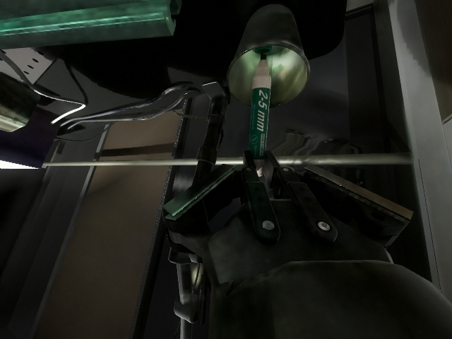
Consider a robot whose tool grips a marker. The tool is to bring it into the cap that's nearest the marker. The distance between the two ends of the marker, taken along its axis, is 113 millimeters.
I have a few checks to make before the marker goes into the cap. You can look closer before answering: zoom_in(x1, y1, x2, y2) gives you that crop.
zoom_in(200, 20, 300, 120)
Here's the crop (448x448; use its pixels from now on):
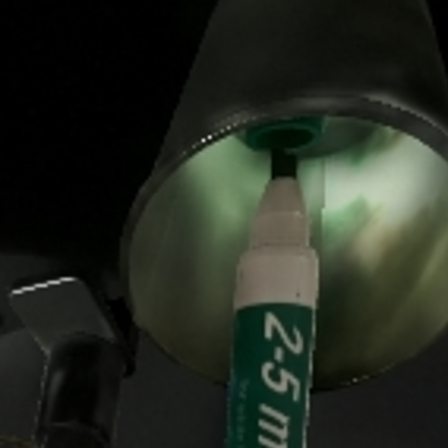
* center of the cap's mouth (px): (283, 139)
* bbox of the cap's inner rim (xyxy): [253, 127, 314, 150]
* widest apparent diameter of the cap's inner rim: 61 px
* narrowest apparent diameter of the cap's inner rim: 22 px
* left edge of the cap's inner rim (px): (253, 141)
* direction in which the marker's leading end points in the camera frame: [0.03, -0.98, -0.21]
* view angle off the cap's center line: 73°
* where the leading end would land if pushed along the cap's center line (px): (283, 128)
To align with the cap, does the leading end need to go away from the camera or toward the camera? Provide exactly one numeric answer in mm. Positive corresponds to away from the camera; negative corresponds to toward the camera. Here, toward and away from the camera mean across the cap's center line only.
6.0
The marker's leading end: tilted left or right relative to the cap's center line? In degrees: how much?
right, 1°
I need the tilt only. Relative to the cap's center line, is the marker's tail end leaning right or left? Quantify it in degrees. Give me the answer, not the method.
left, 1°
